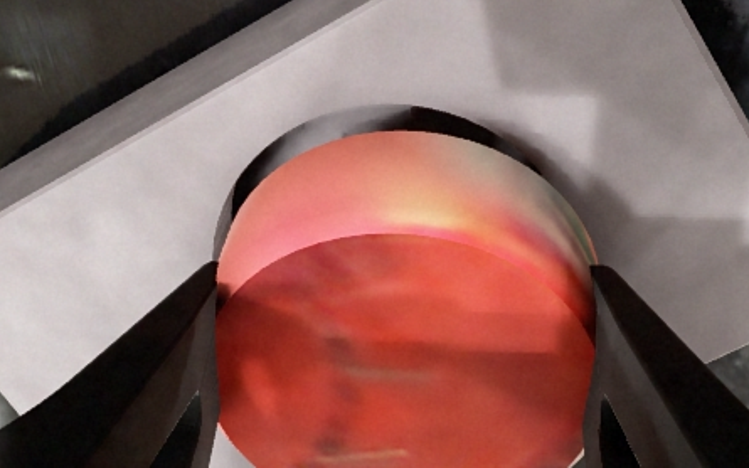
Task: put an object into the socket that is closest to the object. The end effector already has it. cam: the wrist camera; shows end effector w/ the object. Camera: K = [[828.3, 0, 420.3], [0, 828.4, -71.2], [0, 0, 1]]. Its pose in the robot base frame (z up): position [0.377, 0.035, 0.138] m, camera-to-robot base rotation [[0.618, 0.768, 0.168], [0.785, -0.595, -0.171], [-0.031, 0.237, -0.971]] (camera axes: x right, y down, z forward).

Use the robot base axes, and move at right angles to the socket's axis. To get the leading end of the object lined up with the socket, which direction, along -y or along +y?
-y
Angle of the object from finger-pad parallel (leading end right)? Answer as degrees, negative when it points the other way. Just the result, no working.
1
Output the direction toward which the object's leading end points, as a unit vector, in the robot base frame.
[-0.09, 0.10, -0.99]
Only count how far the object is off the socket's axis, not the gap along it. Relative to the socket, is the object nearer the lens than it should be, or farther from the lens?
Nearer
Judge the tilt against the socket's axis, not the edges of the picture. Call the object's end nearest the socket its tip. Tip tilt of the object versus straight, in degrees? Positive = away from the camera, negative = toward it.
-8°
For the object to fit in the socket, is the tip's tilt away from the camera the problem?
No
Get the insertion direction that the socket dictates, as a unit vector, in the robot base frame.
[0.00, 0.00, -1.00]
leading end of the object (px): (410, 277)
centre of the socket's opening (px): (393, 271)
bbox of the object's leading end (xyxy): [232, 125, 593, 408]
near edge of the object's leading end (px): (423, 126)
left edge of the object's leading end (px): (230, 260)
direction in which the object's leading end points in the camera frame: [0.05, -0.37, 0.93]
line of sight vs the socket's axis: 36°
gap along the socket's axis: 6.2 mm
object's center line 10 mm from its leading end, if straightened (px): (407, 327)
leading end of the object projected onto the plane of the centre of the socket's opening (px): (412, 250)
